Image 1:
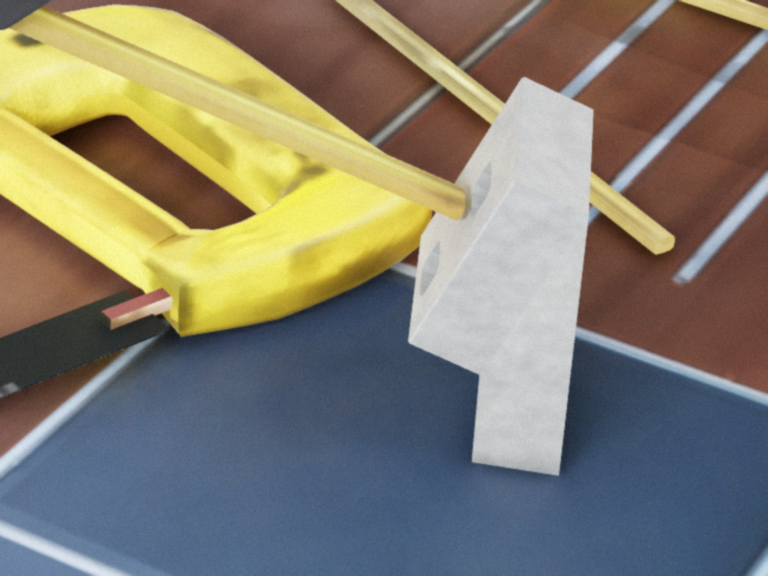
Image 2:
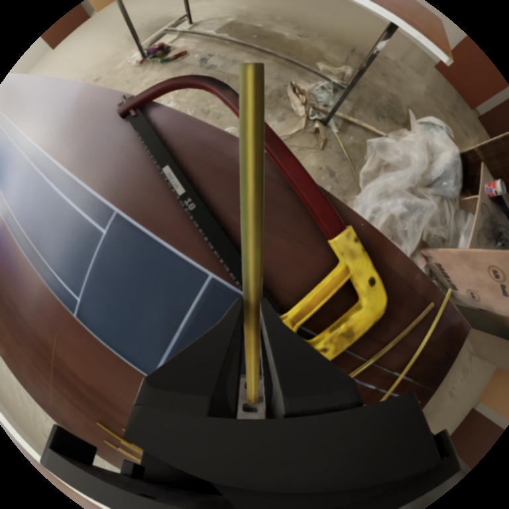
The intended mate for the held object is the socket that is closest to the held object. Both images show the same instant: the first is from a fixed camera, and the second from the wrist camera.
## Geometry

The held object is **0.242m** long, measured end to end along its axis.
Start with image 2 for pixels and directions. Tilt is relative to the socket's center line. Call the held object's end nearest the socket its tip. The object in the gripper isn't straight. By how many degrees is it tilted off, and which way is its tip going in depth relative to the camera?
3°, tip away from the camera
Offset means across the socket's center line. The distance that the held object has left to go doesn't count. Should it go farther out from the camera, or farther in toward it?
Farther in toward the camera, 7.3 mm.
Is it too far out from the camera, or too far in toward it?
Too far out from the camera, 7.3 mm.
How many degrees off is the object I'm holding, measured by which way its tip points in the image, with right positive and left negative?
6°
